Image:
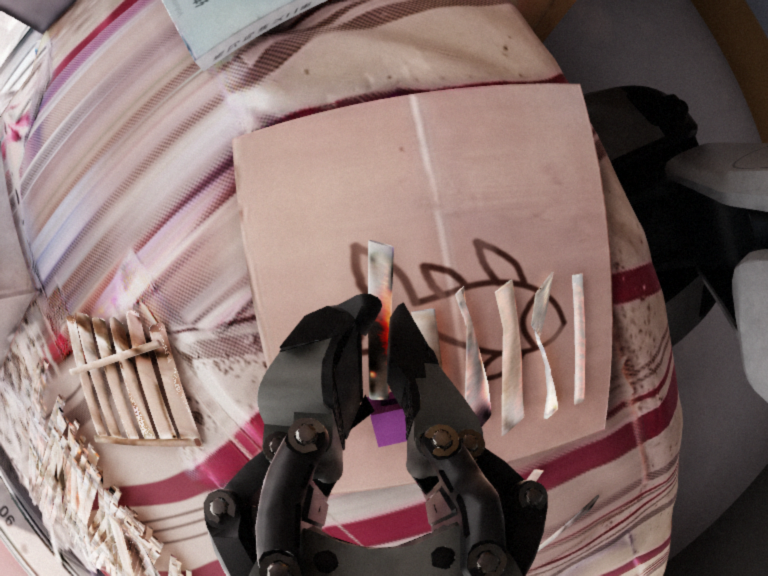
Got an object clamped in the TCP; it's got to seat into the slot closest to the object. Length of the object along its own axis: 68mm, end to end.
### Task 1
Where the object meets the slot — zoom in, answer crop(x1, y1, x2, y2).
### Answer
crop(310, 340, 410, 440)
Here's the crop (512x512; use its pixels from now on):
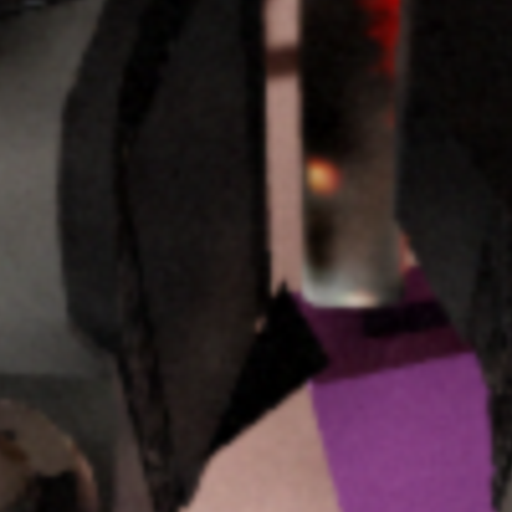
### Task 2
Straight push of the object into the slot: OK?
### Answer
Not yet. Tilt the object's back end 10° left and 4° closer to the camera, pivoting on its leading end. Move the object 4.1 mm right and 1.6 mm closer to the camera. Then slide it straight in.
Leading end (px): (354, 300)
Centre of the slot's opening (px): (408, 318)
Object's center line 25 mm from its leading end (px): (360, 50)
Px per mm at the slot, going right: 12.0
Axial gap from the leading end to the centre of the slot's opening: 1.8 mm
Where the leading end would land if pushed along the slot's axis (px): (357, 314)
